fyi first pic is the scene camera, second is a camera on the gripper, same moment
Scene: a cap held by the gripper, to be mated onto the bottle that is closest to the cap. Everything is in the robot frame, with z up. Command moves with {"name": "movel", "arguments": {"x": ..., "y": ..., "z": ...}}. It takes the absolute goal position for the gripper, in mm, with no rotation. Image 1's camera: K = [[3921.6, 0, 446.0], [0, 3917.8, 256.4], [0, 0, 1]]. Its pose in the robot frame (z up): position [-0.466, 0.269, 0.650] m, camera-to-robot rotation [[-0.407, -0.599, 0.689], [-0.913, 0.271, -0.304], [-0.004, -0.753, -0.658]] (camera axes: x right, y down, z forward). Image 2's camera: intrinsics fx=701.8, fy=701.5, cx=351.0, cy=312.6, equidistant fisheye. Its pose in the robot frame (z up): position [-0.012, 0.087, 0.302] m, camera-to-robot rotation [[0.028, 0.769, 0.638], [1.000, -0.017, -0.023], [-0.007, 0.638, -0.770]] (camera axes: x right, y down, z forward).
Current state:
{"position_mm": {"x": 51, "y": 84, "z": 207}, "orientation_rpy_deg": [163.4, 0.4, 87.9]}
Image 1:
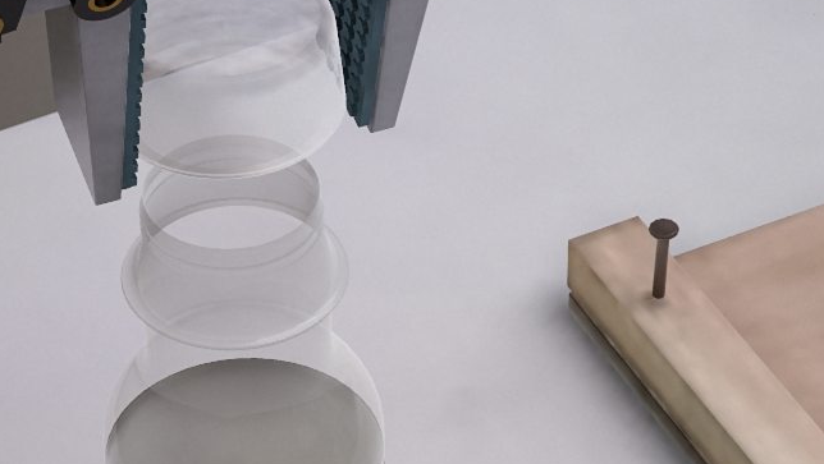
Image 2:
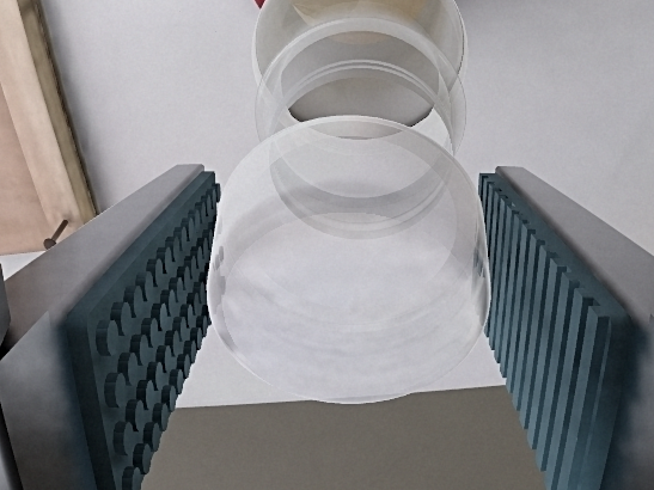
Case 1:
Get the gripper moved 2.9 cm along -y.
{"name": "movel", "arguments": {"x": 51, "y": 55, "z": 207}}
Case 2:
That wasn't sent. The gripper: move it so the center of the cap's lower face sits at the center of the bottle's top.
{"name": "movel", "arguments": {"x": 47, "y": 86, "z": 190}}
